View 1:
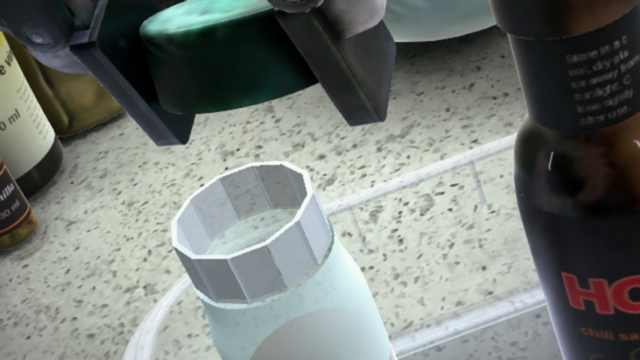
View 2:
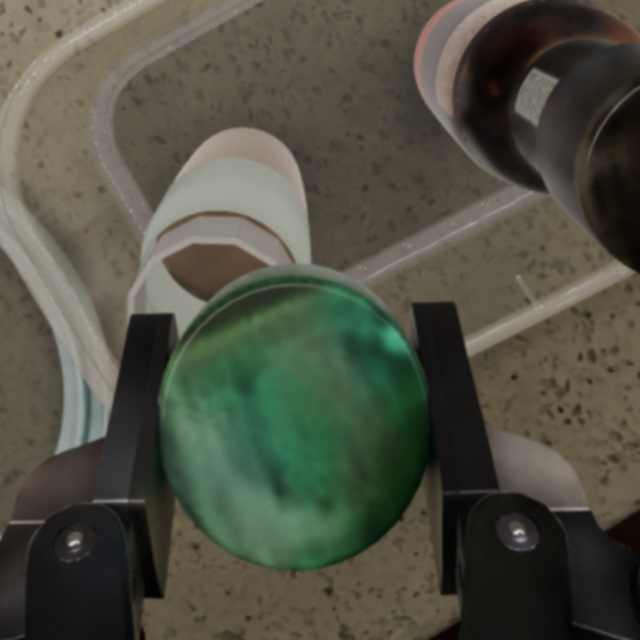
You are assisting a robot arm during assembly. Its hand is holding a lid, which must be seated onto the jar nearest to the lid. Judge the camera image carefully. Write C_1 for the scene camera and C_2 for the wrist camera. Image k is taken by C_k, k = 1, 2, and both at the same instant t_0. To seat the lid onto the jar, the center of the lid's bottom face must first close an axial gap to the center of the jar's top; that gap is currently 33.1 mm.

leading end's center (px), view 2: (295, 392)
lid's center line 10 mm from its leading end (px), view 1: (244, 34)
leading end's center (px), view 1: (256, 79)
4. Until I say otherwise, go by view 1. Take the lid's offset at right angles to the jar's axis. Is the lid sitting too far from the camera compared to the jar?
No
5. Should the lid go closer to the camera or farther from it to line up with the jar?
Farther
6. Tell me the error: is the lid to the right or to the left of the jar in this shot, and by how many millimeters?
To the right, 15.1 millimeters
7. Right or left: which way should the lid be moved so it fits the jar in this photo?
left
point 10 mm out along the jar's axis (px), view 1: (224, 175)
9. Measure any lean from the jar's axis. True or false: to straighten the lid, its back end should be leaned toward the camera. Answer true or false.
true
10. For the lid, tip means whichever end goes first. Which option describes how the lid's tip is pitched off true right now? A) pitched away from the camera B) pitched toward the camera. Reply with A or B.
B
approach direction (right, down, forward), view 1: [0.32, 0.77, 0.55]
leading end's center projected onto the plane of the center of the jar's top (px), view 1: (308, 198)
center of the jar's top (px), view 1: (240, 207)
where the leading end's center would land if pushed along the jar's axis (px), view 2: (296, 311)
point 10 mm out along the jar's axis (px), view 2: (207, 341)
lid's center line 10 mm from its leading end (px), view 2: (294, 407)
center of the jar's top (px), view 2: (212, 320)
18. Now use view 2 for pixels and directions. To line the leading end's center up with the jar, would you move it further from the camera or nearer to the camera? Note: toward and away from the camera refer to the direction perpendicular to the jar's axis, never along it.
further
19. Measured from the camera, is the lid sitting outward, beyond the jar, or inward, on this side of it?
Inward
